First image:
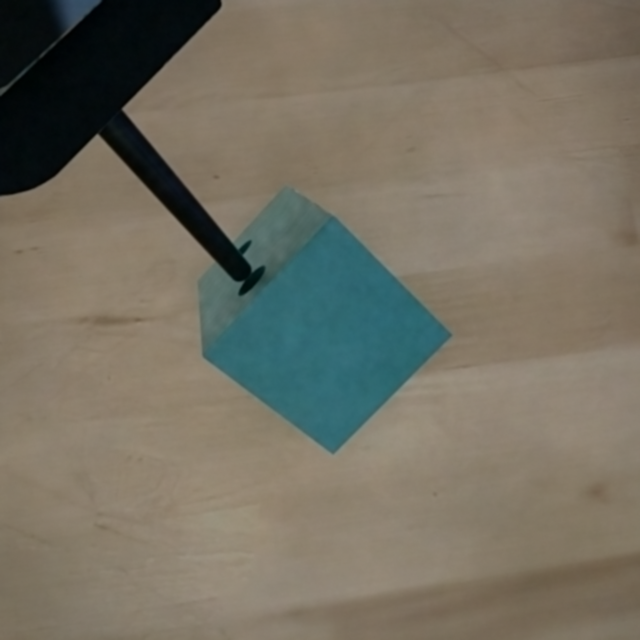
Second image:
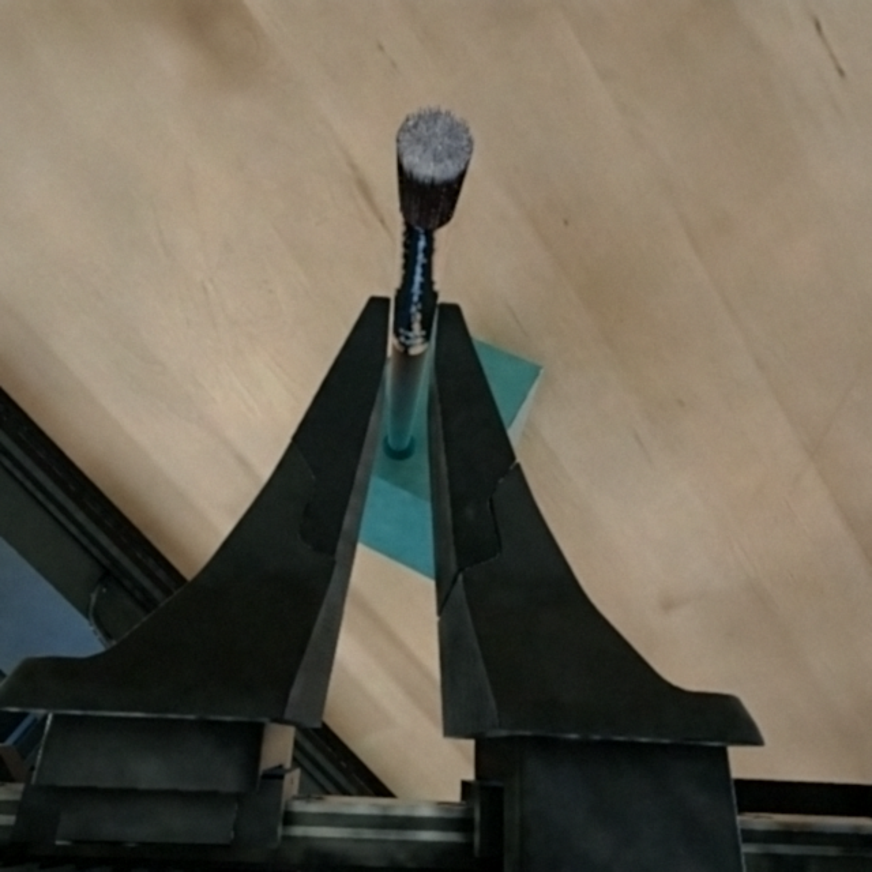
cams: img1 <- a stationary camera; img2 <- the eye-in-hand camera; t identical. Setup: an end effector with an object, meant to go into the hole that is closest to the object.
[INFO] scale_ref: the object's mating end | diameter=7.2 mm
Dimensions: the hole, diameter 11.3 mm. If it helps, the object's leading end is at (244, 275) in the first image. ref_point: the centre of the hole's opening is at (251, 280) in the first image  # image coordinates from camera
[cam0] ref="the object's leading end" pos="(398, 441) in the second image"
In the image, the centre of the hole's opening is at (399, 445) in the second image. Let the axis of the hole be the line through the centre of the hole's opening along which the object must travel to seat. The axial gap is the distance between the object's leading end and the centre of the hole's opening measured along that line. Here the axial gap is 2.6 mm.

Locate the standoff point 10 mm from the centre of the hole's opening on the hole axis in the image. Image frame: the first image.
(224, 257)
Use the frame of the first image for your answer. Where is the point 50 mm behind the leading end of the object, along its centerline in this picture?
(116, 129)
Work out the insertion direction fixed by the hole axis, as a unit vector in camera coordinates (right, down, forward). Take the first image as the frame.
[0.69, 0.61, 0.40]
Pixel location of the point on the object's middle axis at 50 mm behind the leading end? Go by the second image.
(404, 390)
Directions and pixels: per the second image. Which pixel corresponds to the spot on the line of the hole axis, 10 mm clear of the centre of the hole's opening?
(400, 426)
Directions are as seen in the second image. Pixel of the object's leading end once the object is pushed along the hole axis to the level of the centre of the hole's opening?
(398, 446)
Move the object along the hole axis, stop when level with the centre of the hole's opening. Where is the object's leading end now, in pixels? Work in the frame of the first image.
(251, 281)
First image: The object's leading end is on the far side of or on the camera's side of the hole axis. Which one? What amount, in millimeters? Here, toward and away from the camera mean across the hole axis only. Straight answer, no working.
camera's side, 0.4 mm
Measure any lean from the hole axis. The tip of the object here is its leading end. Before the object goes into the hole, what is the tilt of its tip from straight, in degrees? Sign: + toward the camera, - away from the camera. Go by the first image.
-20°
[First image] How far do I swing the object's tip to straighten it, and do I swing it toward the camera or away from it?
20°, toward the camera
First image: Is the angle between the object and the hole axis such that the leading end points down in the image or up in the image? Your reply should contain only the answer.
down
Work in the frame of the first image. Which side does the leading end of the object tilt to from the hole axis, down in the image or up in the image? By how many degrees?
down, 7°
